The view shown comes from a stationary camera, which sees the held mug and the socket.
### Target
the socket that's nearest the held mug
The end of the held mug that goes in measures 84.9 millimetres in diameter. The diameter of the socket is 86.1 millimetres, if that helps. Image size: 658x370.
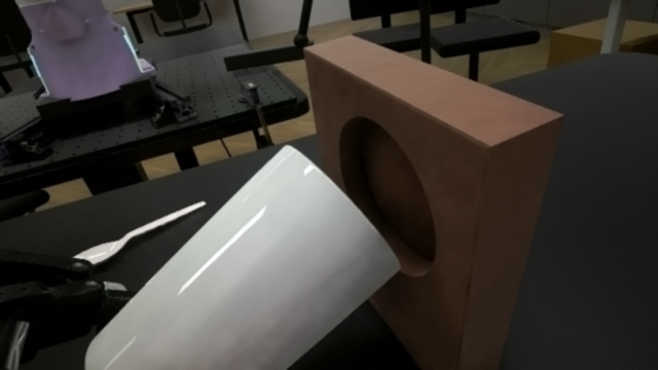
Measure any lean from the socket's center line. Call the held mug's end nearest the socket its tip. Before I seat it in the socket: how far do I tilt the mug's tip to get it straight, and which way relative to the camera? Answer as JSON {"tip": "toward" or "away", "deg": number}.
{"tip": "away", "deg": 12}
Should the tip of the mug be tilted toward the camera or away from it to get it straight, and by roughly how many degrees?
Away from the camera, 12°
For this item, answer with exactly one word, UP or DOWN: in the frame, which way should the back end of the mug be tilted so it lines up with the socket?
UP
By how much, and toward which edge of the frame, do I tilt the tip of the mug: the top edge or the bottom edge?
20° toward the bottom edge
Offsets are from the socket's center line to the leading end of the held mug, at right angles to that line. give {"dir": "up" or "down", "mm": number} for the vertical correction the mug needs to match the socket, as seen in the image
{"dir": "down", "mm": 3.8}
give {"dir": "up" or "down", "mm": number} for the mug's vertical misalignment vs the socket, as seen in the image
{"dir": "up", "mm": 3.8}
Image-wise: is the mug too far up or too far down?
Too far up
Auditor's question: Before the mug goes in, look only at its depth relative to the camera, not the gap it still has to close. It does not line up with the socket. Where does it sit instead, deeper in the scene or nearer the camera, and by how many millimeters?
Deeper in the scene, 7.3 mm
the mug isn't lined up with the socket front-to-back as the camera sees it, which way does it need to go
forward, toward the camera
